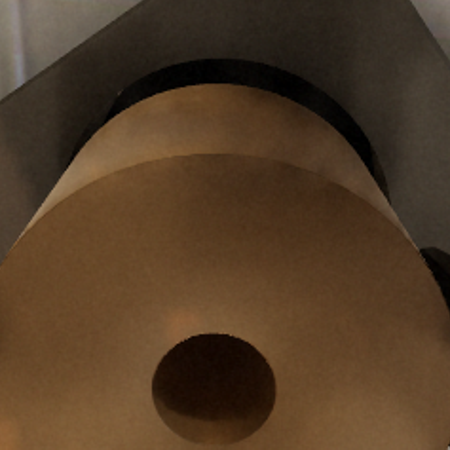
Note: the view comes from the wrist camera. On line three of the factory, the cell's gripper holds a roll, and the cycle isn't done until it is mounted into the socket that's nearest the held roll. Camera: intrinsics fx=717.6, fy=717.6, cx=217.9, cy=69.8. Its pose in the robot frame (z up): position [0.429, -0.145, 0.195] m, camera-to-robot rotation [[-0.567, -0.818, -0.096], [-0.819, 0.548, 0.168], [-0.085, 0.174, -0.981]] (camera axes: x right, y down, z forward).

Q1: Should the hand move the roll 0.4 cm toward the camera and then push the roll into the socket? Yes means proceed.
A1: No. Tilt the roll's rear end 4° left, pivoting on its leading end. Then make that move, and slide it straight in.
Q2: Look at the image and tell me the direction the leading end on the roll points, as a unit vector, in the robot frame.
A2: [0.04, 0.06, -1.00]
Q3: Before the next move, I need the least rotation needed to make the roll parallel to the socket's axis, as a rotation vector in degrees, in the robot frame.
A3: [-4, 2, 0]
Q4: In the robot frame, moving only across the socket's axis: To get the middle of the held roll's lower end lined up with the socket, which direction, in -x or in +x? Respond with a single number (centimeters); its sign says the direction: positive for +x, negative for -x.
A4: 0.3
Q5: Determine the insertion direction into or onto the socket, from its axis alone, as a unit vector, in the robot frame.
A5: [0.00, 0.00, -1.00]
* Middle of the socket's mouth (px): [222, 222]
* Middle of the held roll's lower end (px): [217, 247]
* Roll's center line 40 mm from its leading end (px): [214, 359]
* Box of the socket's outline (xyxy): [60, 58, 391, 373]
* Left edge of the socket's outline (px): [62, 187]
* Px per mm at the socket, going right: 4.8
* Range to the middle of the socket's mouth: 15.3 cm
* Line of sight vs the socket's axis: 22°
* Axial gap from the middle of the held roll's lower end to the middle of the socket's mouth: 0.4 cm
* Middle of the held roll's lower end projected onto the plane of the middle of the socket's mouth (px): [219, 239]
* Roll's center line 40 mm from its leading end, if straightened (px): [194, 358]
